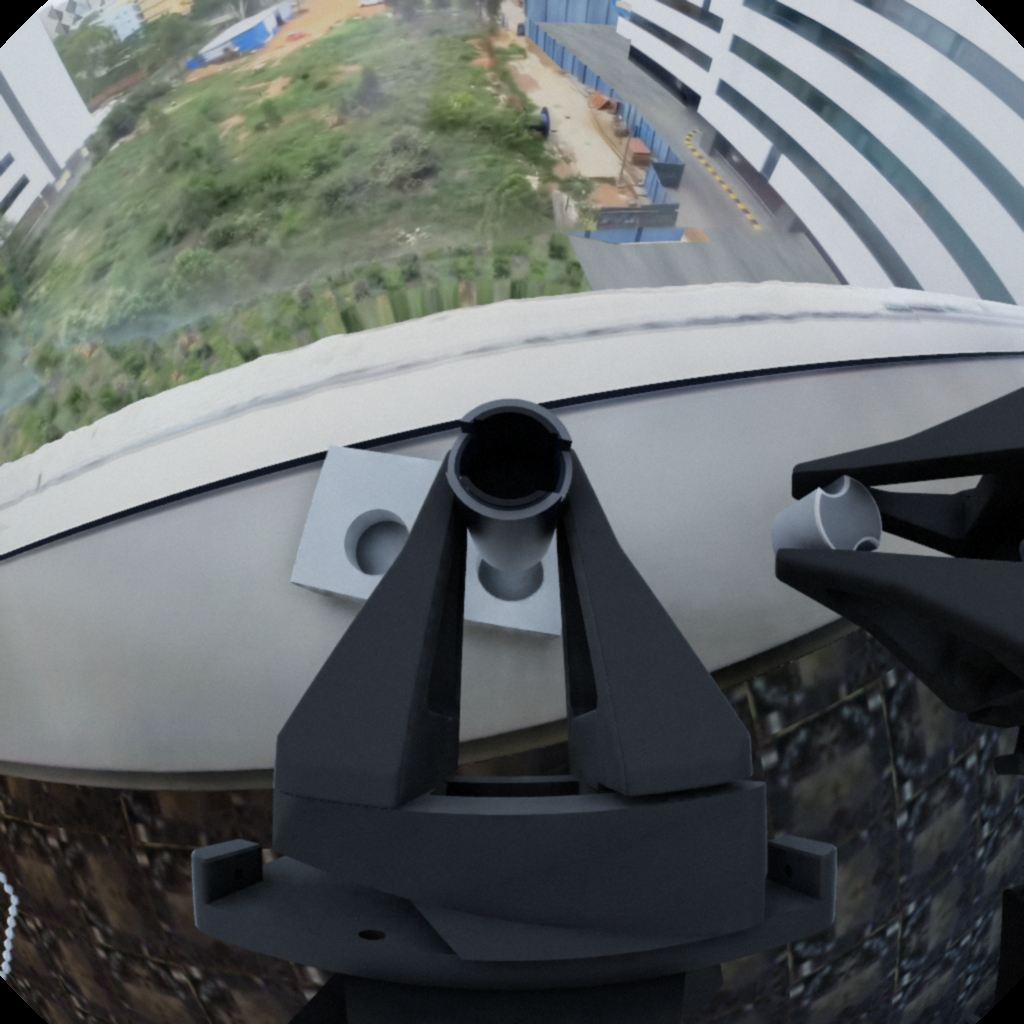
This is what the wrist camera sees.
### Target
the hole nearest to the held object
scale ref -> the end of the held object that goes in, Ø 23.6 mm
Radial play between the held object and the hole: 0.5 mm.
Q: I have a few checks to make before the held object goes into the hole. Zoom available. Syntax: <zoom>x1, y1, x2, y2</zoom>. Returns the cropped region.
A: <zoom>370, 340, 670, 640</zoom>
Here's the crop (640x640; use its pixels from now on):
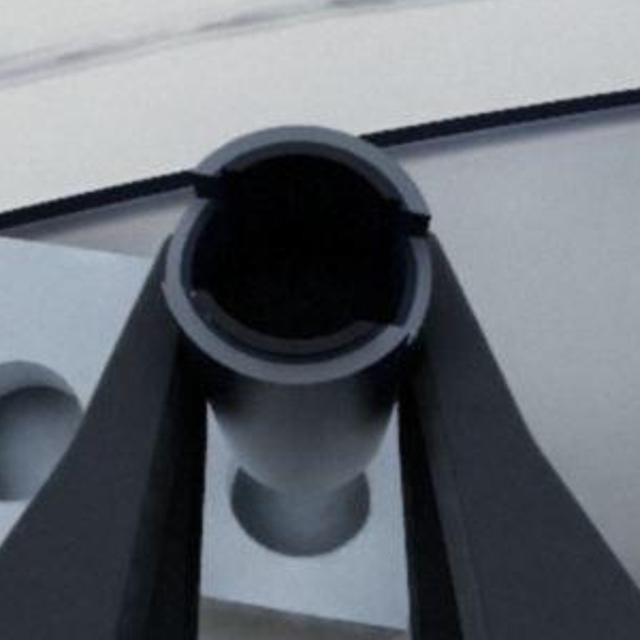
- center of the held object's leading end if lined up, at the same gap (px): x=304, y=447
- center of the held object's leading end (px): x=303, y=412
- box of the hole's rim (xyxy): [226, 409, 377, 557]
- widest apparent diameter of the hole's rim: 151 px
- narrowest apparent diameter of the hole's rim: 147 px
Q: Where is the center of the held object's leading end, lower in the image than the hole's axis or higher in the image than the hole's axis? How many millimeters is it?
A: higher, 5 mm
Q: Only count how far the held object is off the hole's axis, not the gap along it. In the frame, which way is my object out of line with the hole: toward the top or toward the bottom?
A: top
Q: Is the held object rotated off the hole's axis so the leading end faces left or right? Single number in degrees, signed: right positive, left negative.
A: 1
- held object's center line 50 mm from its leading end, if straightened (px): x=312, y=272
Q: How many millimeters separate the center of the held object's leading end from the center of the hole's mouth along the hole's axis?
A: Hard to tell when looking along the axis: about 22 to 40 mm. A look from the side would settle it.
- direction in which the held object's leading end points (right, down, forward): [0.01, 0.27, 0.96]
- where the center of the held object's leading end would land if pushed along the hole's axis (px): x=301, y=452
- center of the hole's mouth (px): x=301, y=482
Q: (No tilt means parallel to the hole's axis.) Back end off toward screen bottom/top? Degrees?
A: Toward screen bottom, 2°
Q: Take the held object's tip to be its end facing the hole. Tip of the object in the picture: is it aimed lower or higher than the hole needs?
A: higher
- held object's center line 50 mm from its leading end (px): x=299, y=290
